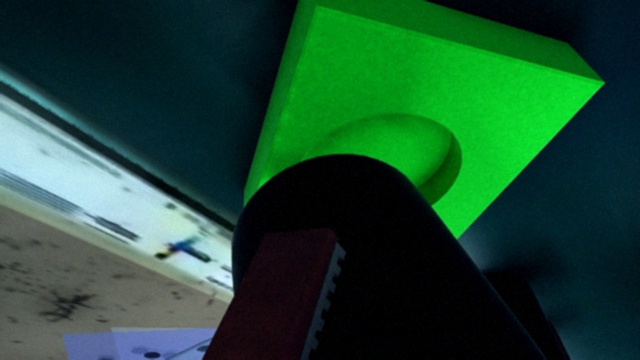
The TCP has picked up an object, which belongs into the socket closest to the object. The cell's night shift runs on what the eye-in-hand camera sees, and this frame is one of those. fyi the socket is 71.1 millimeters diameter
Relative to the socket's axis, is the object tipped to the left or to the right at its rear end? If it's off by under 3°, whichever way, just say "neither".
right
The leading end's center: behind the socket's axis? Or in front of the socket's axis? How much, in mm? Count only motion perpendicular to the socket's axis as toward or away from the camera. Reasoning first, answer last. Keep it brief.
Leading end at (328, 232), socket at (378, 178)
Gap along the axis ≈ 29.8 mm
Pushed straight in, it lands at (319, 172)
Its miss has a component of 17.8 px toward the viewer
Scale that way ≈ 1.58 px/mm
Offset = 17.8 / 1.58 = 11.3 mm
So: in front, 11.3 mm
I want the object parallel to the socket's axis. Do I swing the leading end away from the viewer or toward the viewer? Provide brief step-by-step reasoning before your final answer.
If it were straight, the object would be seen about 56° from end-on
It's seen about 43° from end-on
Its rear end leans 56 - 43 = 13° toward the viewer, so its leading end points away from the viewer
So: toward
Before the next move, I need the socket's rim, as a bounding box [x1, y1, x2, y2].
[295, 113, 461, 227]
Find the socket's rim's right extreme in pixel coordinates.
(462, 161)
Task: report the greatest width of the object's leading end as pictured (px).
186 px
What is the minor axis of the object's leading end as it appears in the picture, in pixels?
139 px
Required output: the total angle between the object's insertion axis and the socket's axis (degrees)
16°
